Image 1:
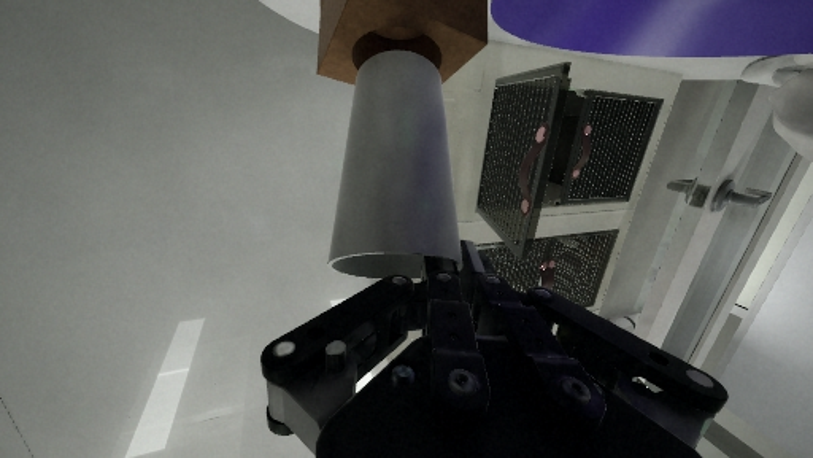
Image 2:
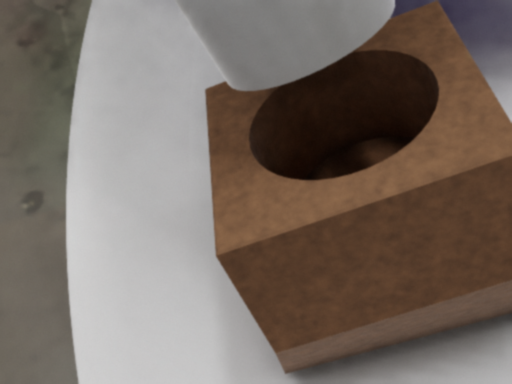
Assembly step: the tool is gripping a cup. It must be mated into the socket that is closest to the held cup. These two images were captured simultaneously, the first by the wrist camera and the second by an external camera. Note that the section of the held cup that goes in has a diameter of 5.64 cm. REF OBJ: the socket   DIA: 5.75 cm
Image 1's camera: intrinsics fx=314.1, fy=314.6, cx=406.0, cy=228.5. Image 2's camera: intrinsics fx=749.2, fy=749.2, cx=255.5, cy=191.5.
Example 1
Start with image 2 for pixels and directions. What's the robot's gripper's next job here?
Tilt the cup's rear end 4° right and 11° towards the camera, pivoting on its leading end. Shift the cup 0.0013 m right and 0.0073 m towards the camera. Then slide it straight in.
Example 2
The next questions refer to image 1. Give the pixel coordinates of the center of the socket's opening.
[397, 60]
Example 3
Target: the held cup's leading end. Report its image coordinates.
[398, 86]
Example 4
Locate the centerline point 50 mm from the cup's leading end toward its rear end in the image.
[397, 158]
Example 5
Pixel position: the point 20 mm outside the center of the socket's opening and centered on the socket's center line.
[396, 90]
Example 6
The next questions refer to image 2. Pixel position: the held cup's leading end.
[308, 39]
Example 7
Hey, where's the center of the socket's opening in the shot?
[340, 110]
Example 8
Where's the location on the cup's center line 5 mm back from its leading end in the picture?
[300, 23]
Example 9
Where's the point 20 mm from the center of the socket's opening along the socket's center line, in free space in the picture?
[319, 55]
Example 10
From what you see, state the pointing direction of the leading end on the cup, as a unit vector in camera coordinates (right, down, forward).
[0.44, 0.77, 0.45]
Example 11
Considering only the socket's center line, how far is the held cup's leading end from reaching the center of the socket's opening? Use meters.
0.0218 m
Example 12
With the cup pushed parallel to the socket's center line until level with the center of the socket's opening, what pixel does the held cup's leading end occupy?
[330, 98]
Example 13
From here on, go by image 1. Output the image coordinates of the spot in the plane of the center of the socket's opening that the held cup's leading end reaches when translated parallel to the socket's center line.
[399, 53]
